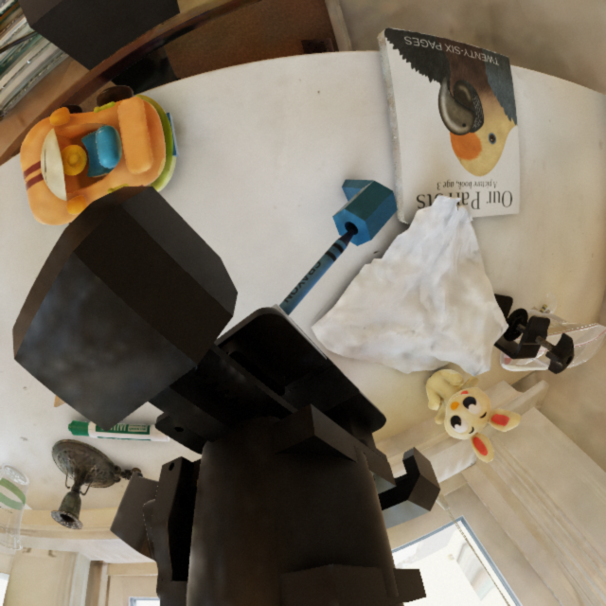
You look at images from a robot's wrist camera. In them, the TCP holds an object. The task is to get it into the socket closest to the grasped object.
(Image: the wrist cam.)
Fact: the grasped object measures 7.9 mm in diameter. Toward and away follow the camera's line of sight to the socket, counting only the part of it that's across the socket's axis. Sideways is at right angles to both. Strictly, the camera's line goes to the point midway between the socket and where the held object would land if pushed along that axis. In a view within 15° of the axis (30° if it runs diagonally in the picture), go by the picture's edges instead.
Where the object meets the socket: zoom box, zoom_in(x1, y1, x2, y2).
zoom_in(310, 190, 410, 290)
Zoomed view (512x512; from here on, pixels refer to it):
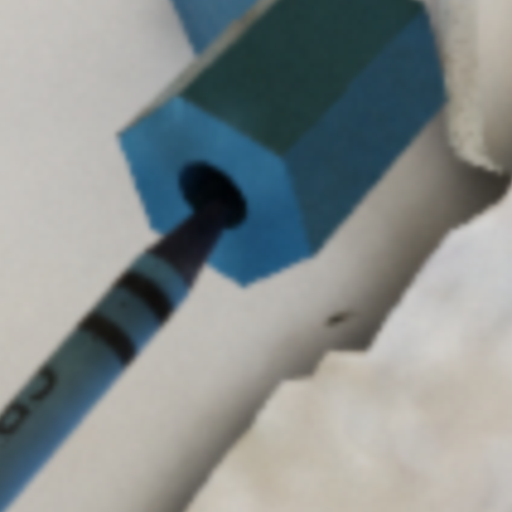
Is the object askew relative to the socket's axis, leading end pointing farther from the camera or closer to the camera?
Closer
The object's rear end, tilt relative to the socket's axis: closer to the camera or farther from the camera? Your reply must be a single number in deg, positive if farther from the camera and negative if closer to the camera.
9
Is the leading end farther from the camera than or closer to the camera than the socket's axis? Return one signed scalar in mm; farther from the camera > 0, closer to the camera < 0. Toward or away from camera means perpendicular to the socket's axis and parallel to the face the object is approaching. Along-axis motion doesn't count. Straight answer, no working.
0.2
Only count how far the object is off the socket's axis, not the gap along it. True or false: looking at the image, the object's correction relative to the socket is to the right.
False
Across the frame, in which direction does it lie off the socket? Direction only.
right
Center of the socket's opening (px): (212, 195)
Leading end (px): (221, 208)
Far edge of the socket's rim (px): (195, 213)
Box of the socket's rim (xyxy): [178, 161, 247, 228]
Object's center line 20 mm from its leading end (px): (124, 320)
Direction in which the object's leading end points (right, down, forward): [0.63, -0.74, 0.23]
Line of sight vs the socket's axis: 52°
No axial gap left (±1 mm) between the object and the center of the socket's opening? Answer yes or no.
Yes
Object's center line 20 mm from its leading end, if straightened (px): (129, 307)
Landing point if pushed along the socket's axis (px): (222, 206)
